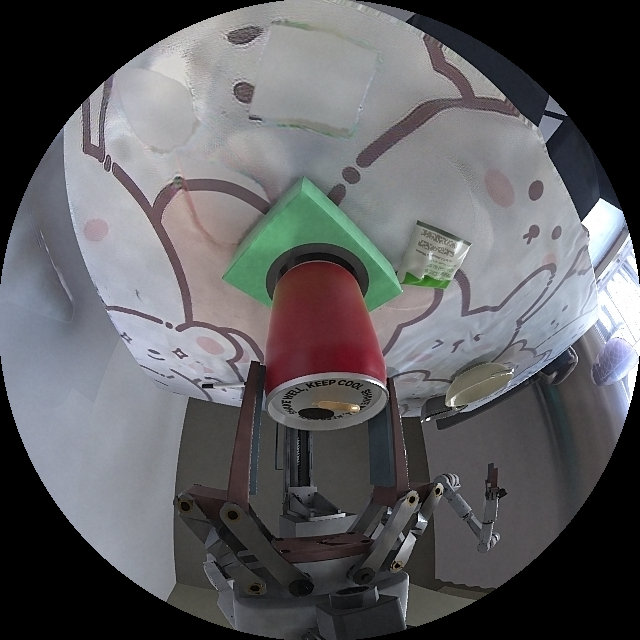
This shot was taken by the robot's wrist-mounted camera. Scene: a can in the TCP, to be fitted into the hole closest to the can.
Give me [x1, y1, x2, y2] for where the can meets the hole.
[110, 190, 400, 480]
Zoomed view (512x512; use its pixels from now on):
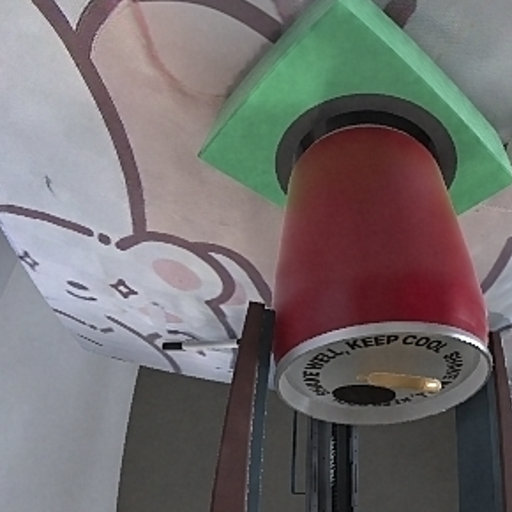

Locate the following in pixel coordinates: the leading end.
[365, 189]

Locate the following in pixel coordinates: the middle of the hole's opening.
[366, 172]

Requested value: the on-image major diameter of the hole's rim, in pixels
147 px

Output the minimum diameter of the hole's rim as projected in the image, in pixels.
110 px

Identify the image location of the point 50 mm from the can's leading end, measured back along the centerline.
[374, 280]

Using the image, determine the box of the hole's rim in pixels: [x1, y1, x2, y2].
[292, 110, 439, 220]

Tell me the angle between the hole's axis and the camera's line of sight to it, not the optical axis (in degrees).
42°

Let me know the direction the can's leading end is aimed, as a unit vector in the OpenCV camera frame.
[-0.07, -0.67, 0.74]

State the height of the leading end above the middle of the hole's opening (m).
0.0115 m

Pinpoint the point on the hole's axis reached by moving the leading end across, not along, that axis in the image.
[366, 190]

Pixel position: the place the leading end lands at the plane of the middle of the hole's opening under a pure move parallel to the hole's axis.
[365, 171]

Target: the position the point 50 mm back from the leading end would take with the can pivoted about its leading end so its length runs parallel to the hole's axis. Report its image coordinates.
[367, 293]

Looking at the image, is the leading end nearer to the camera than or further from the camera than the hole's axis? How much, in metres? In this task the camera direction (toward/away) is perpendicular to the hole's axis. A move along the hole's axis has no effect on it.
nearer, 0.0003 m

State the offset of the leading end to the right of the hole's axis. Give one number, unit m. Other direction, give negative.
-0.0006

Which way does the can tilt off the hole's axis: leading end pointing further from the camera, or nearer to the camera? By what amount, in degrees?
further, 8°

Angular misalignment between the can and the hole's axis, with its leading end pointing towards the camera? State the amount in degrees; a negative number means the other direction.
-8

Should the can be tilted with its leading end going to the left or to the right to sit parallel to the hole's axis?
right

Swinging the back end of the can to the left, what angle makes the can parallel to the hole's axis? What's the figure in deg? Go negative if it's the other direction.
3
